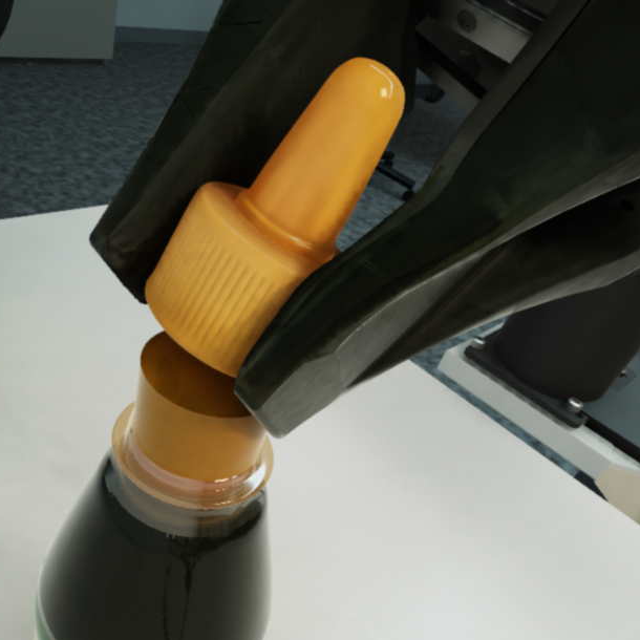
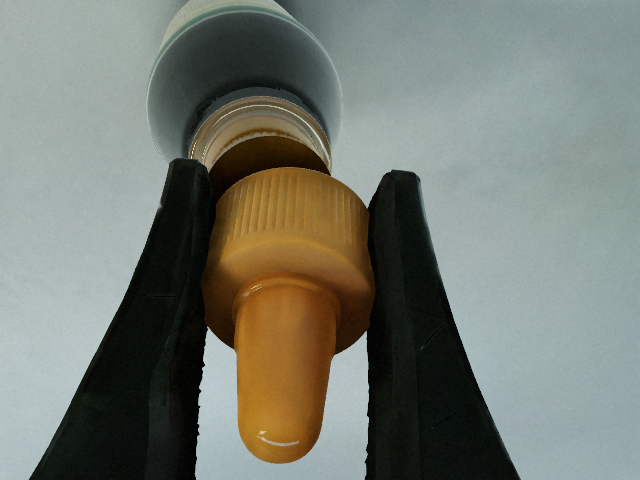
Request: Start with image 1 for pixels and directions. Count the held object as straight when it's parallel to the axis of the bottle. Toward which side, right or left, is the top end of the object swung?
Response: right
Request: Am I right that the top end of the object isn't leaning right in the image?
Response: No
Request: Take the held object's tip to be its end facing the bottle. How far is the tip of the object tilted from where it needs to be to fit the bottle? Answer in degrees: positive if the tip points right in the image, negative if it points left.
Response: -16°
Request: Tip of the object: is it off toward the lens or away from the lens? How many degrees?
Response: Toward the lens, 6°
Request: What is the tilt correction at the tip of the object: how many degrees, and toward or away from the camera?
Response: 6° away from the camera
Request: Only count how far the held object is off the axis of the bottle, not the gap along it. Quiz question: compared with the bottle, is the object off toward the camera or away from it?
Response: Away from it
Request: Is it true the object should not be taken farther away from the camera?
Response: Yes
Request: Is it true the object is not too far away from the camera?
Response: No
